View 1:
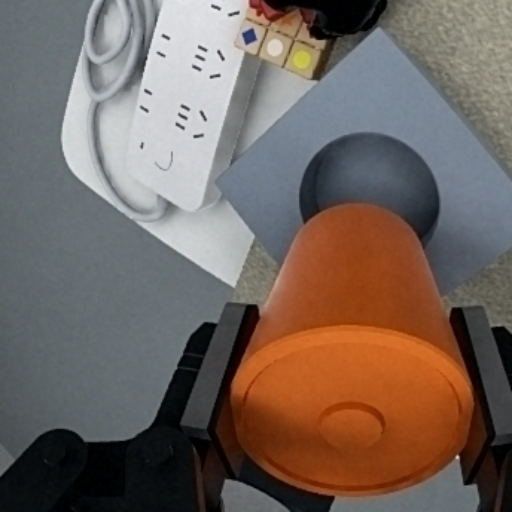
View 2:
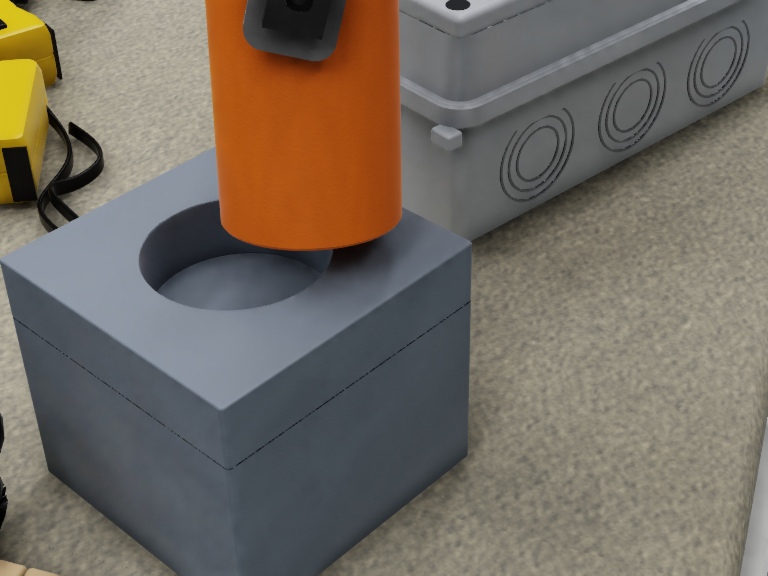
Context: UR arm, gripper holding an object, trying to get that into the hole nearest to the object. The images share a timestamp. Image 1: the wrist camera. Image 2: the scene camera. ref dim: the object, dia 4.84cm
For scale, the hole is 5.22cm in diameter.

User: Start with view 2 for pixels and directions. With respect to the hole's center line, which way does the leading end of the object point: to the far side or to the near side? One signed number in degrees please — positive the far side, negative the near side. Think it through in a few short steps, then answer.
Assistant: Leading end at (311, 217)
30 mm back along its center line: (307, 109)
If it were straight, that would be at (305, 119)
The difference has a component of 13.5 px to the far side
At about 1.96 px/mm, that's 13.5 / 1.96 = 6.9 mm
Its tail end leans asin(6.9 / 30) = 13° that way, so its leading end points to the near side
So: -13
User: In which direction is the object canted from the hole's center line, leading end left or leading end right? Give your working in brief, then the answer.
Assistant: Leading end at (311, 217)
30 mm back along its center line: (307, 109)
If it were straight, that would be at (305, 119)
The difference has a component of 3.1 px right
At about 3.9 px/mm, that's 3.1 / 3.9 = 0.8 mm
Its tail end leans asin(0.8 / 30) = 2° that way, so its leading end points left
So: left
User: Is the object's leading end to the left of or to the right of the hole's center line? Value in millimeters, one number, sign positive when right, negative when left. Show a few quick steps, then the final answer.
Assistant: Leading end at (311, 217), hole at (236, 250)
Gap along the axis ≈ 9.9 mm
Pushed straight in, it lands at (313, 247)
Its miss has a component of 77.6 px right
Scale that way ≈ 3.69 px/mm
Offset = 77.6 / 3.69 = 21.0 mm
So: 21.0
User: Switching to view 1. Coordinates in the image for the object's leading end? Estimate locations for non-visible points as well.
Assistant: (356, 267)
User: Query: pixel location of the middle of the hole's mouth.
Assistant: (366, 204)
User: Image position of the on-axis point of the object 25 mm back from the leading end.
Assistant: (355, 299)
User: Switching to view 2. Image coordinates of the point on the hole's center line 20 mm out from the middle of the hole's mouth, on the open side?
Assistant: (229, 188)
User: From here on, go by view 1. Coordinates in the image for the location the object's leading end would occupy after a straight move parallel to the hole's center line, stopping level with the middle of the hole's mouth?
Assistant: (362, 257)
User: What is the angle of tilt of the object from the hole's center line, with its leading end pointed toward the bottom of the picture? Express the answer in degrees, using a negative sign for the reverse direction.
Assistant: -1
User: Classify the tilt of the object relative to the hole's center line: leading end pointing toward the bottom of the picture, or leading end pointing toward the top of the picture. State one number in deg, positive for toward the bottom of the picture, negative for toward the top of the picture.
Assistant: -1
